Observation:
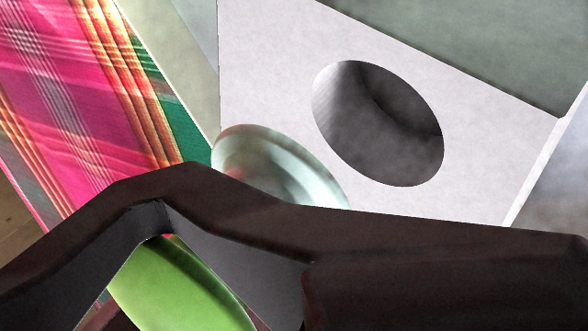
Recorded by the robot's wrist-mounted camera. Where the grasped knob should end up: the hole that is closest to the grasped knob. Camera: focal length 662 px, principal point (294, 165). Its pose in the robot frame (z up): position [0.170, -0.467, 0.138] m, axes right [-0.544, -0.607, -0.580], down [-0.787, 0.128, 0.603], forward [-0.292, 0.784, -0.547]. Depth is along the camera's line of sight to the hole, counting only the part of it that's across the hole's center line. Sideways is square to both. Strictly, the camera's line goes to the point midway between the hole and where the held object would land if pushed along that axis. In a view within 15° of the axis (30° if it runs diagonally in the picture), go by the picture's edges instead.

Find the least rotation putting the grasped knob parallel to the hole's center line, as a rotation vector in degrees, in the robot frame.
[0, 0, 0]
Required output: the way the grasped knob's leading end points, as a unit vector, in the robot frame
[0.00, 0.01, -1.00]
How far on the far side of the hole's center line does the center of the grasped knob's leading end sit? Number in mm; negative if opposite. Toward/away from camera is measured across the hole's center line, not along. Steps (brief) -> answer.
Leading end at (283, 192), hole at (373, 126)
Gap along the axis ≈ 31.9 mm
Pushed straight in, it lands at (374, 95)
Its miss has a component of 23.3 px toward the camera
Scale that way ≈ 3.15 px/mm
Offset = 23.3 / 3.15 = 7.4 mm
=> -7.4
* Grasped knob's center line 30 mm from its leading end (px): (171, 312)
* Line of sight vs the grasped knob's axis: 59°
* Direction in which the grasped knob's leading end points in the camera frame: [0.57, -0.60, 0.55]
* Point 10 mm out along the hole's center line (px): (349, 154)
